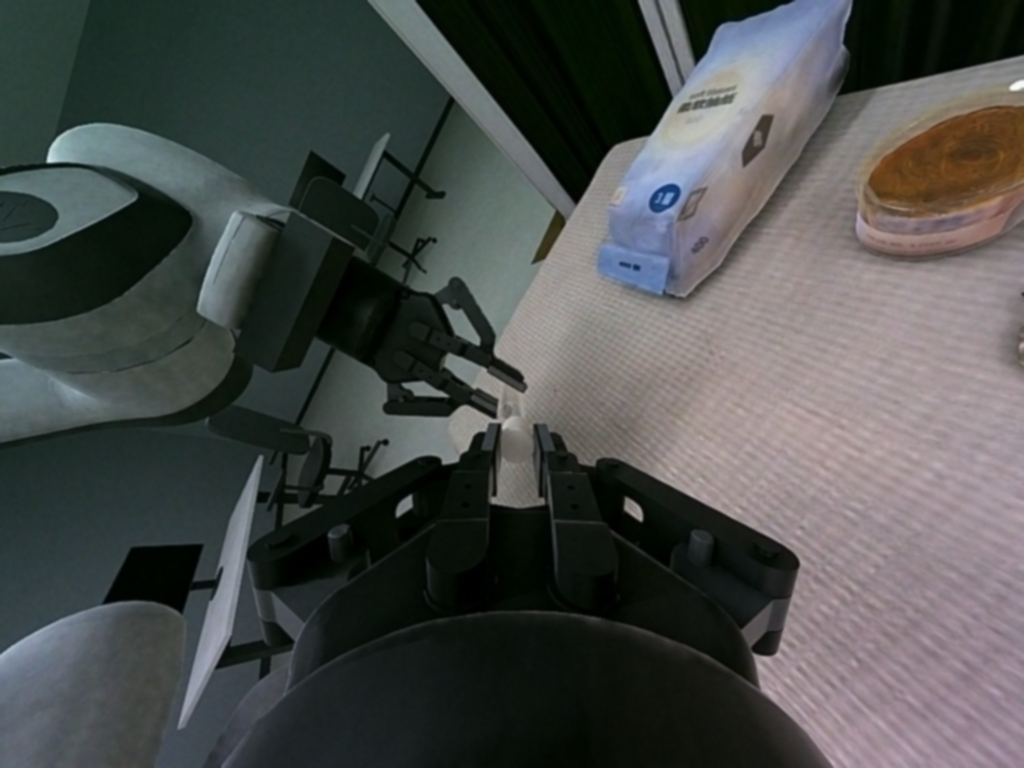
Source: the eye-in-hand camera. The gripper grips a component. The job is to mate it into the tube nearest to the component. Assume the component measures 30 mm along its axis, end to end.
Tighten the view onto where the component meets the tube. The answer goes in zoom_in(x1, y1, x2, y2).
zoom_in(460, 370, 560, 470)
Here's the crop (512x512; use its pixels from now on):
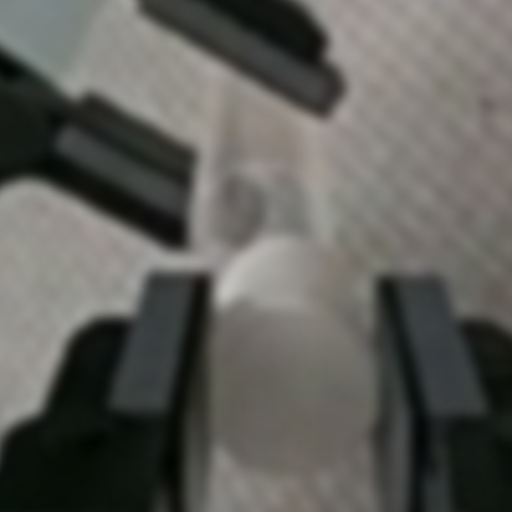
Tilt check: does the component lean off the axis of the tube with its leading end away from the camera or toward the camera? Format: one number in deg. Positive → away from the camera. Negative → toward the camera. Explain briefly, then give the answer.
If it were straight, the component would be seen about 20° from end-on
It's seen about 19° from end-on
Its back end leans 20 - 19 = 1° toward the camera, so its leading end points away from the camera
So: 1
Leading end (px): (288,297)
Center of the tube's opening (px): (261,232)
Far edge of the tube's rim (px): (264,293)
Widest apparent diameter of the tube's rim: 127 px
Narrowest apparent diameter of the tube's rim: 121 px
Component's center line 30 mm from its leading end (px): (289,393)
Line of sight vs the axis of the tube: 17 deg
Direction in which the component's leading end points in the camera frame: [0.01, -0.18, 0.98]
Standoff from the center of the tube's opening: 26.3 mm
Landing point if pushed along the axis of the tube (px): (283,232)
